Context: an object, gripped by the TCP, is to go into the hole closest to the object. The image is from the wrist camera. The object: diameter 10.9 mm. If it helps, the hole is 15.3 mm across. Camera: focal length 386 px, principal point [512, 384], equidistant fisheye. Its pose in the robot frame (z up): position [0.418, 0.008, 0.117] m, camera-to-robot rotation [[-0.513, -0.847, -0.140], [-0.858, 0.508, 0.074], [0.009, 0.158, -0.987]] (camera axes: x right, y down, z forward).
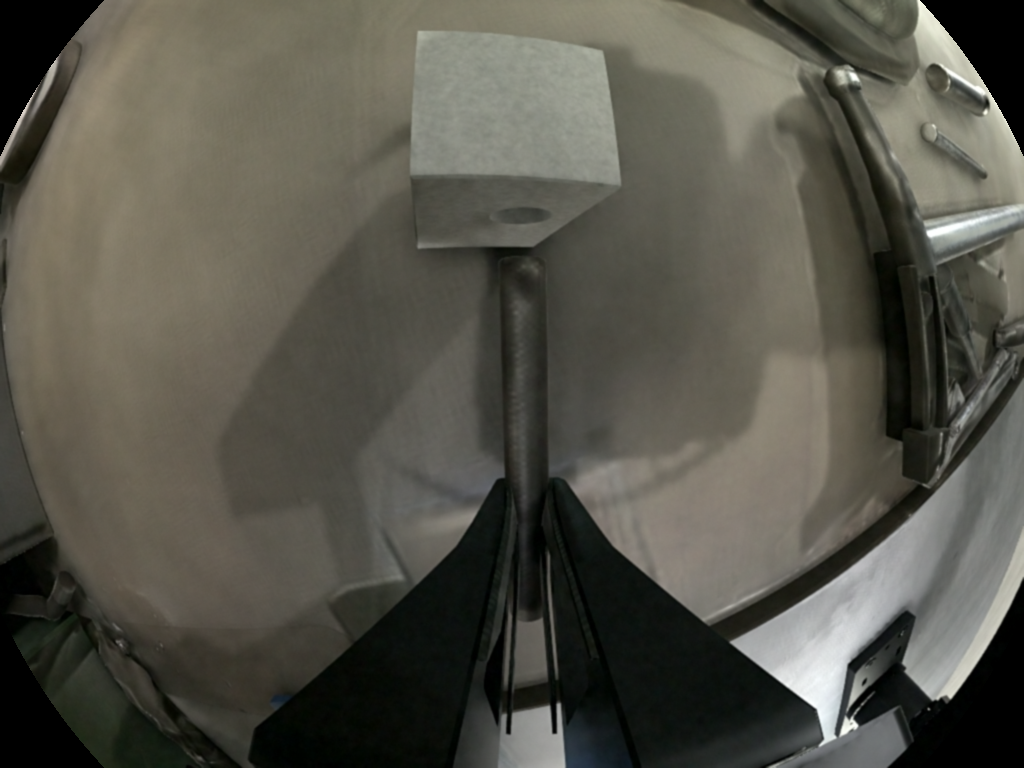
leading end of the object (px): [522, 259]
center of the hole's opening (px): [521, 216]
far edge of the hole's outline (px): [521, 224]
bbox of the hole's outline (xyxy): [489, 207, 552, 224]
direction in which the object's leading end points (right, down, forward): [-0.03, -0.99, -0.15]
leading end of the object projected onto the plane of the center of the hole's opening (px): [520, 211]
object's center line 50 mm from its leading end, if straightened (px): [529, 468]
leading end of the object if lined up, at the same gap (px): [522, 262]
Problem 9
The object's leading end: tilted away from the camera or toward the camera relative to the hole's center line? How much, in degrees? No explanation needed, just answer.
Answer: 0°
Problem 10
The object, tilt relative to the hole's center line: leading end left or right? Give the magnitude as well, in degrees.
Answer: right, 1°
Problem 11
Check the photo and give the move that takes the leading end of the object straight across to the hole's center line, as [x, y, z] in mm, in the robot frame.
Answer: [-0.2, -0.3, -4.3]
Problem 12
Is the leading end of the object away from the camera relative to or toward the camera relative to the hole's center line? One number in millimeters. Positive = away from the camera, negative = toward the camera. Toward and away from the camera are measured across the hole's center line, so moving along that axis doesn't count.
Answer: -4.3
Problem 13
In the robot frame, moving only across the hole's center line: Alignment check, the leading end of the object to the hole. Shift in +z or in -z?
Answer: -z
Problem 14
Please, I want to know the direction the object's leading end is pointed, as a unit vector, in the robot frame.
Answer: [0.87, -0.49, 0.00]
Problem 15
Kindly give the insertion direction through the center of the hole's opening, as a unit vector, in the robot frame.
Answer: [0.88, -0.48, 0.00]
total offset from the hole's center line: 4.3 mm
